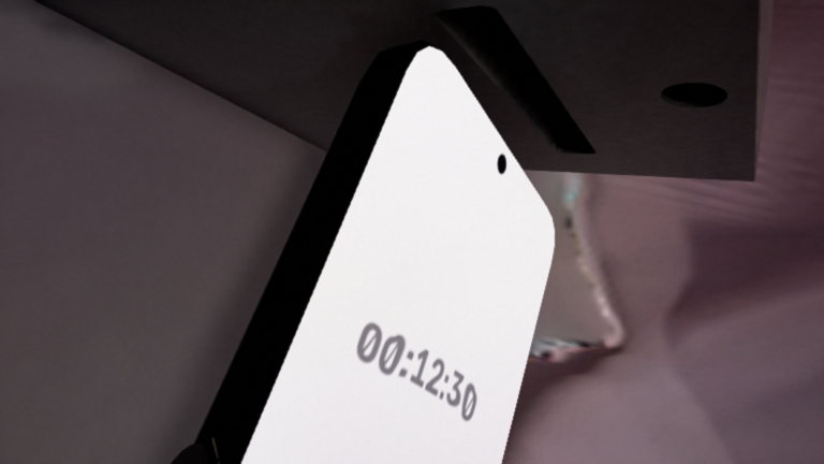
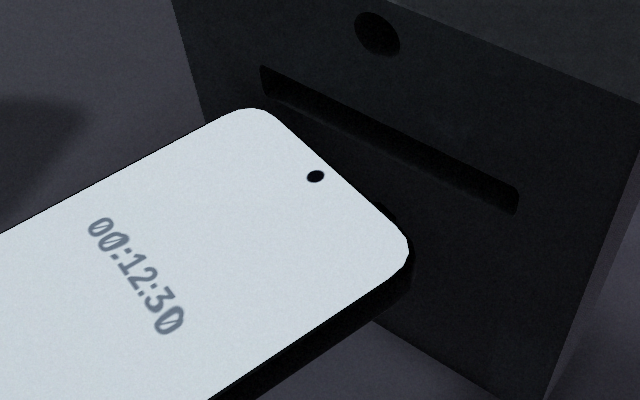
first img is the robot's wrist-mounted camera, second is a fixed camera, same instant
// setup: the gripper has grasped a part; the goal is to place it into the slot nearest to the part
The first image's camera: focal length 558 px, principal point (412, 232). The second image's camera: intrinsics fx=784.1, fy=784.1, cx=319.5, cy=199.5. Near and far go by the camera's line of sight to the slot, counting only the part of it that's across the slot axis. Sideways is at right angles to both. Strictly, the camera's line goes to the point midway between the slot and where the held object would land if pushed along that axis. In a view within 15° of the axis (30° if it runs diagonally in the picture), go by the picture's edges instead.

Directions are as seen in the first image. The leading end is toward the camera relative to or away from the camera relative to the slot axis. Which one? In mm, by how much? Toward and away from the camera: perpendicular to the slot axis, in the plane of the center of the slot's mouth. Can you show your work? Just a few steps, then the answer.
The first image: leading end at (489, 142), slot at (532, 99)
The second image: leading end at (338, 178), slot at (378, 137)
Let g be the gap along the axis, d the offset away from the first image's camera, and s the offset to the right in the first image
s ≈ -7.4 mm
In the first image it looks 10.1 mm out along the axis: 0.93 g + 0.38 d + 0.01 s = 10.1
In the second image it looks -0.8 mm across the axis (right is positive): 1.0 d - 0.04 s = -0.8
Solving: g = 11.4 mm, d = -1.1 mm
Answer: Toward, 1.1 mm

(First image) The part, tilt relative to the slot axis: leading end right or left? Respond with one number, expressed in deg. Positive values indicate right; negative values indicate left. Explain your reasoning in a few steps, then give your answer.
Leading end at (489, 142)
50 mm back along its center line: (416, 366)
If it were straight, that would be at (444, 376)
The difference has a component of 25.2 px left
At about 5.22 px/mm, that's 25.2 / 5.22 = 4.8 mm
Its rear end leans asin(4.8 / 50) = 6° that way, so its leading end points right
Answer: 6

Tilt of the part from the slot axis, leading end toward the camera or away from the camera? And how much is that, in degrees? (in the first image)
Away, 17 deg

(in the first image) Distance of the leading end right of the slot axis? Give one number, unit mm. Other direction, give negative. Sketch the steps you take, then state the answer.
Leading end at (489, 142), slot at (532, 99)
Gap along the axis ≈ 11.4 mm
Pushed straight in, it lands at (499, 92)
Its miss has a component of 34.6 px left
Scale that way ≈ 4.65 px/mm
Offset = 34.6 / 4.65 = 7.4 mm
Answer: -7.4

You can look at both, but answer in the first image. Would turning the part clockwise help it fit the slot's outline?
Yes.
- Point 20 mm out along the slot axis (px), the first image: (516, 187)
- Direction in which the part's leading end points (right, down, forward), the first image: [0.32, -0.87, 0.38]
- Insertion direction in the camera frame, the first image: [0.20, -0.97, 0.12]
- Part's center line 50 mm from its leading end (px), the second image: (153, 288)
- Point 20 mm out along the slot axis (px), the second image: (328, 193)
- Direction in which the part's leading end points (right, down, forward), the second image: [0.81, -0.49, 0.33]
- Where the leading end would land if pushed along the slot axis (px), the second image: (365, 147)

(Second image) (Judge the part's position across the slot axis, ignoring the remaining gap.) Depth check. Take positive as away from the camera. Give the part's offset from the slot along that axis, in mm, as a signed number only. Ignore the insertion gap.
+7.5
